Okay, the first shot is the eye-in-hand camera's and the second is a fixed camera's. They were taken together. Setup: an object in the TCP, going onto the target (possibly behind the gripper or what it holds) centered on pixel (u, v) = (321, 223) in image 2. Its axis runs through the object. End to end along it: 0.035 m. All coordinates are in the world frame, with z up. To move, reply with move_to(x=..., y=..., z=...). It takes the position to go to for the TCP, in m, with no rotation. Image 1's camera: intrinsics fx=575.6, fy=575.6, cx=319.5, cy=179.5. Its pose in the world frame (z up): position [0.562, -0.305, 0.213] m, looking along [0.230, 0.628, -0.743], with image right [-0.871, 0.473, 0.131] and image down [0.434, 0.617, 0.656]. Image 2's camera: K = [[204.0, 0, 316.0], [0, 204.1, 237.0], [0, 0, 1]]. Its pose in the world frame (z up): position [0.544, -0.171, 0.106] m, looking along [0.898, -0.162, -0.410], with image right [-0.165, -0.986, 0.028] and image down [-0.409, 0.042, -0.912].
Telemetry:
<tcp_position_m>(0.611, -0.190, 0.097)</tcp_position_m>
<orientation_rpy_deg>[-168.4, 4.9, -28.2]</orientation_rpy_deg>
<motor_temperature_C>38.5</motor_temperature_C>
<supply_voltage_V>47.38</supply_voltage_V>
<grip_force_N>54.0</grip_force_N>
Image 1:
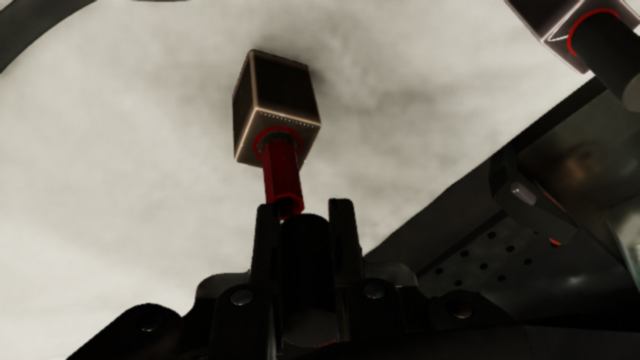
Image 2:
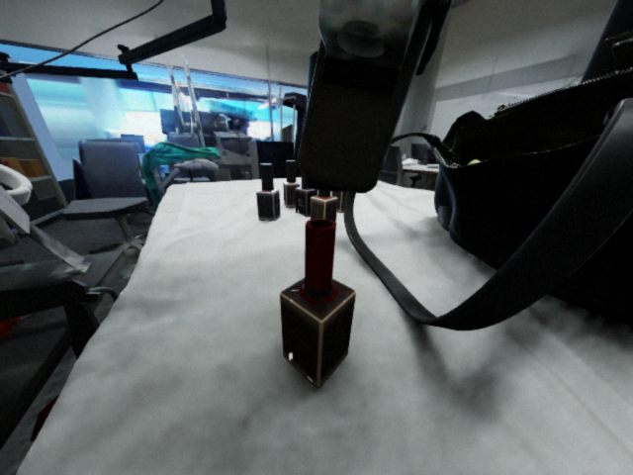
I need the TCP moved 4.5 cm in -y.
move_to(x=0.611, y=-0.235, z=0.097)
